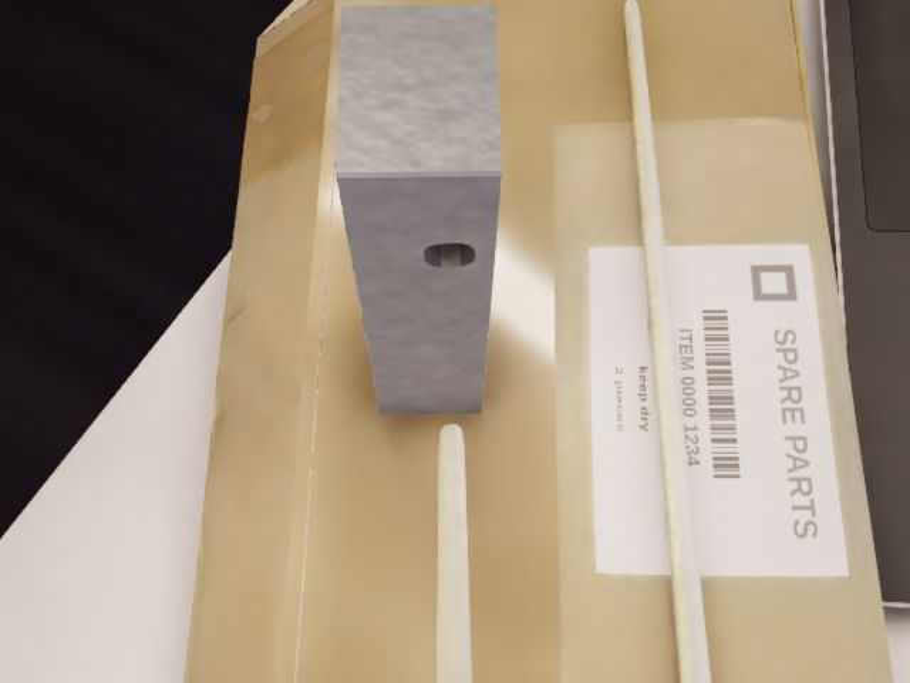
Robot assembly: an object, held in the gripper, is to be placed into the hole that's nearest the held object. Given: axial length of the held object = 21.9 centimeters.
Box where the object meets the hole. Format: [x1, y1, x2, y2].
[190, 190, 670, 670]
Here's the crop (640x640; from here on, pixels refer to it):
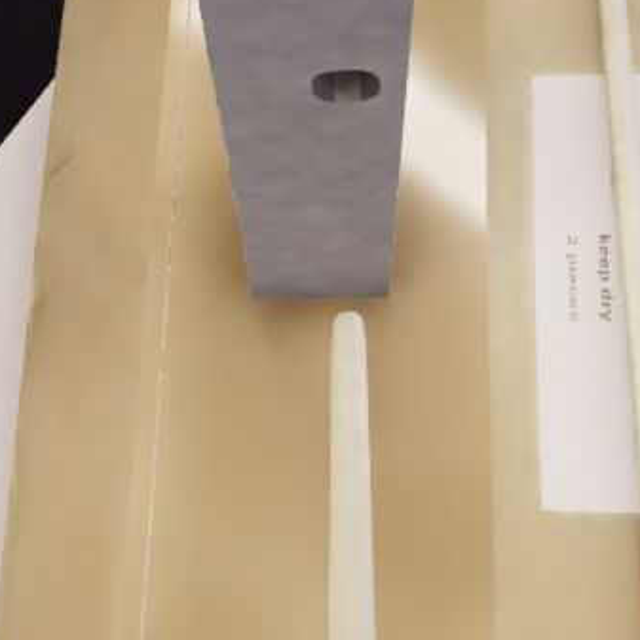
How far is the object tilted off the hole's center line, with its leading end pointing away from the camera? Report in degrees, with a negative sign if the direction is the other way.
15
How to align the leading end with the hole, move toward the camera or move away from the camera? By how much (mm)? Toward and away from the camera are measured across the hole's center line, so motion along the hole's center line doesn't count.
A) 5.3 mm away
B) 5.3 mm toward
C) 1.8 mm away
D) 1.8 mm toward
C
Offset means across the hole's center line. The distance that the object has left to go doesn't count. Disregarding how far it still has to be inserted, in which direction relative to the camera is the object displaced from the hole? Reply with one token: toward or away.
toward
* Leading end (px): x=348, y=316
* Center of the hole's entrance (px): x=345, y=86
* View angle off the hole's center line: 61°
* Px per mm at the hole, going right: 8.5
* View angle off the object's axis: 56°
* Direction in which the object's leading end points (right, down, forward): [-0.01, -0.78, 0.63]
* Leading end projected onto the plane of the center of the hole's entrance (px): x=344, y=79
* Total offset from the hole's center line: 1.8 mm
